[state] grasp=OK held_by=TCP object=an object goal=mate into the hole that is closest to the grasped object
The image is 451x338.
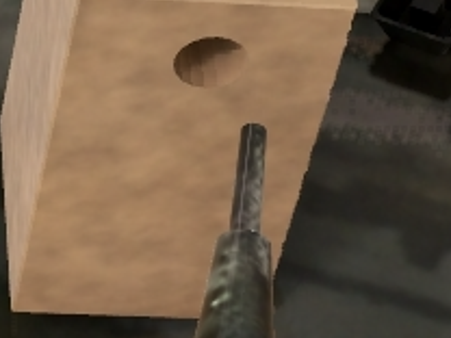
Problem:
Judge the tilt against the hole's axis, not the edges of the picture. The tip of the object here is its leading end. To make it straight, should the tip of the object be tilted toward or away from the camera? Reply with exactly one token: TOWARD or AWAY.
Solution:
AWAY

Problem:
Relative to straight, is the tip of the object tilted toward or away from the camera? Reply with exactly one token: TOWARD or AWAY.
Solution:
TOWARD

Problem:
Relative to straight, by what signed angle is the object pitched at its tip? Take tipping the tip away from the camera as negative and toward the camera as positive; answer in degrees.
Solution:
+3°

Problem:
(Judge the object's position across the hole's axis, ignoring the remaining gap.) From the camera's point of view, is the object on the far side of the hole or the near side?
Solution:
The far side

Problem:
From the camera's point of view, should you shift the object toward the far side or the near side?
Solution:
The near side

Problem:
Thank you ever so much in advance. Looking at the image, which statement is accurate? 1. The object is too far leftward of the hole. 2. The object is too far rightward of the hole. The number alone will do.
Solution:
2

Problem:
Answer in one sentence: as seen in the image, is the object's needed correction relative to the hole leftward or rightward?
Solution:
Its needed correction is leftward.

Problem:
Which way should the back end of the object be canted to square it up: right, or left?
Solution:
It should be canted right.

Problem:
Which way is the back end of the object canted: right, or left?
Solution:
It's canted left.

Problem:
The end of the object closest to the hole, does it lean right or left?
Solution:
It leans right.
